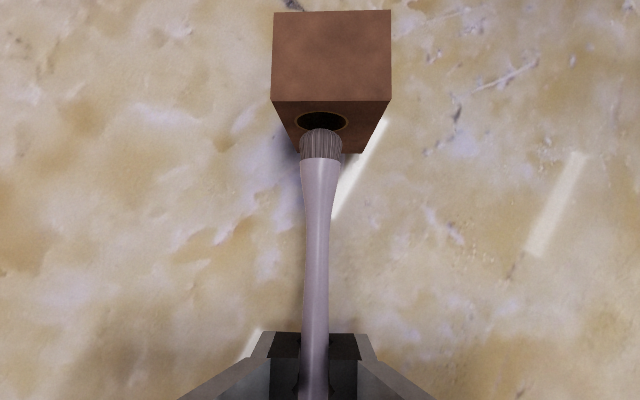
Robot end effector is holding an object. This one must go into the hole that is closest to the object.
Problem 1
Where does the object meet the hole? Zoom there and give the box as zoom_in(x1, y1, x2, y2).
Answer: zoom_in(250, 50, 470, 270)
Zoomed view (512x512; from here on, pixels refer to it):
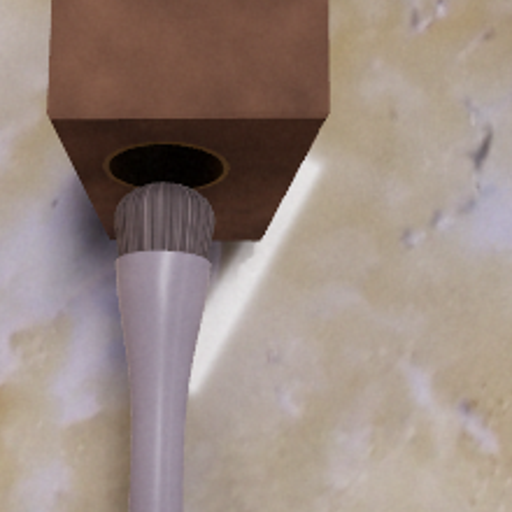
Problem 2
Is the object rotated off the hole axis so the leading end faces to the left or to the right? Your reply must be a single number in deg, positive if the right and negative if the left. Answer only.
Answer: 0
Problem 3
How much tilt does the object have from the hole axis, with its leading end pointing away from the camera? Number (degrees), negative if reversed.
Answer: +1
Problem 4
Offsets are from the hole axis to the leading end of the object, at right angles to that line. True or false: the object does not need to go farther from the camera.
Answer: True
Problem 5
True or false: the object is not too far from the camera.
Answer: False
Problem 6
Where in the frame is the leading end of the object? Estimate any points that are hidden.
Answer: (165, 187)
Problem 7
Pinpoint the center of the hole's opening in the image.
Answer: (166, 169)
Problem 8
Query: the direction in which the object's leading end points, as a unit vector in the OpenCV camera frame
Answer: [0.03, -1.00, 0.09]
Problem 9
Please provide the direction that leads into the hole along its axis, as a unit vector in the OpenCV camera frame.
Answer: [0.02, -1.00, 0.08]
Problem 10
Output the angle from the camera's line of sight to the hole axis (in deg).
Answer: 65°
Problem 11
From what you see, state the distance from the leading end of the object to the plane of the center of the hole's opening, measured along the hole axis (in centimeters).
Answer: 0.23 cm
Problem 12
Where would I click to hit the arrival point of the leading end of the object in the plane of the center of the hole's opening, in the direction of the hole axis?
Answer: (165, 174)
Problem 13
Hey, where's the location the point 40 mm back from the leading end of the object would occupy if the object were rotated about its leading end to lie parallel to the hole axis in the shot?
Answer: (160, 425)
